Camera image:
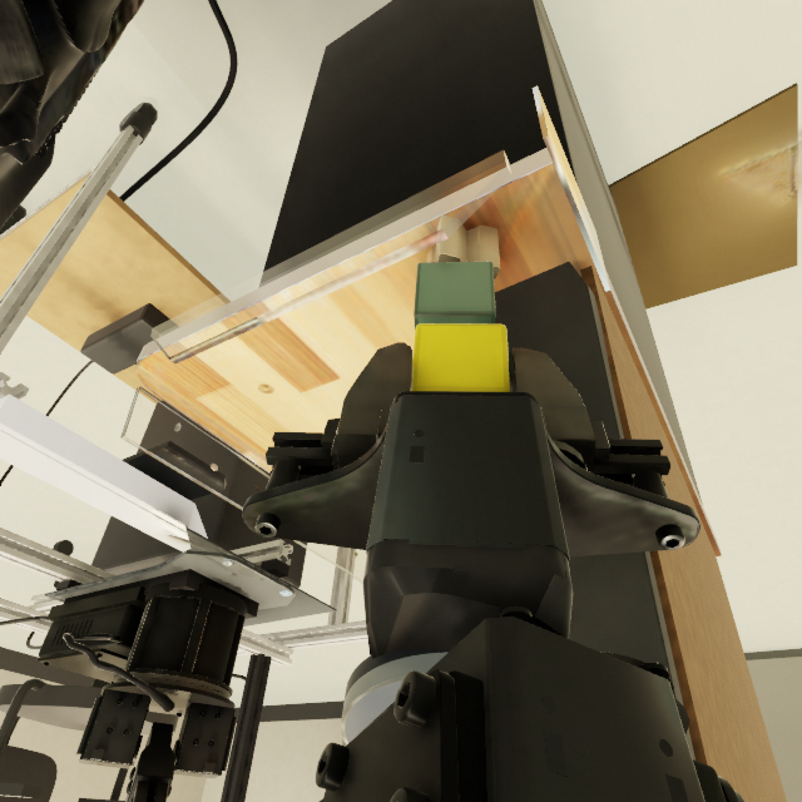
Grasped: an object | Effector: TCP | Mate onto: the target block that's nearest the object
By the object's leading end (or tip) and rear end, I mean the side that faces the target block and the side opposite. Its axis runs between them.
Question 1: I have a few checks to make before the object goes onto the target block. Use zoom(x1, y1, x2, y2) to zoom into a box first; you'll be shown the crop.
zoom(370, 290, 560, 480)
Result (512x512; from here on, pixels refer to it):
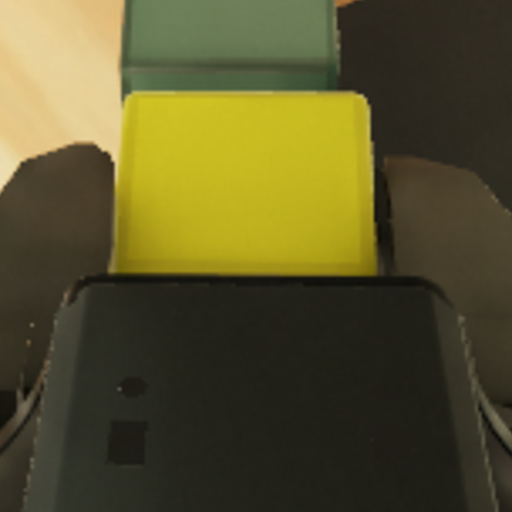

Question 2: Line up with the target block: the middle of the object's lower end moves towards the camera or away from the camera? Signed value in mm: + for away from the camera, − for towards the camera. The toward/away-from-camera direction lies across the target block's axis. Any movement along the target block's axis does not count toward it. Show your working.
Leading end at [239, 251], target block at [227, 144]
Gap along the axis ≈ 18.5 mm
Pushed straight on, it lands at [239, 148]
Its miss has a component of 4.0 px away from the camera
Scale that way ≈ 5.01 px/mm
Offset = 4.0 / 5.01 = 0.8 mm
So: -0.8

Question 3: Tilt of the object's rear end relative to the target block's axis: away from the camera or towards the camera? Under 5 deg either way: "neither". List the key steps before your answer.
Leading end at [239, 251]
10 mm back along its center line: [239, 311]
If it were straight, that would be at [239, 311]
The difference has a component of 0.1 px towards the camera
At about 4.8 px/mm, that's 0.1 / 4.8 = 0.0 mm
Its rear end leans asin(0.0 / 10) = 0° that way
So: neither

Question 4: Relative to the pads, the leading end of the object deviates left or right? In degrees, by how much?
Hard to tell from this view: probably between 20 deg left and 9 deg right. A closer look or another angle would help.

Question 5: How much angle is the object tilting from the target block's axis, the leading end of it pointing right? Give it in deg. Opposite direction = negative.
1
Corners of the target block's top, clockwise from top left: [116, 66], [341, 65], [328, 215], [126, 215]
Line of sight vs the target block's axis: 46 deg
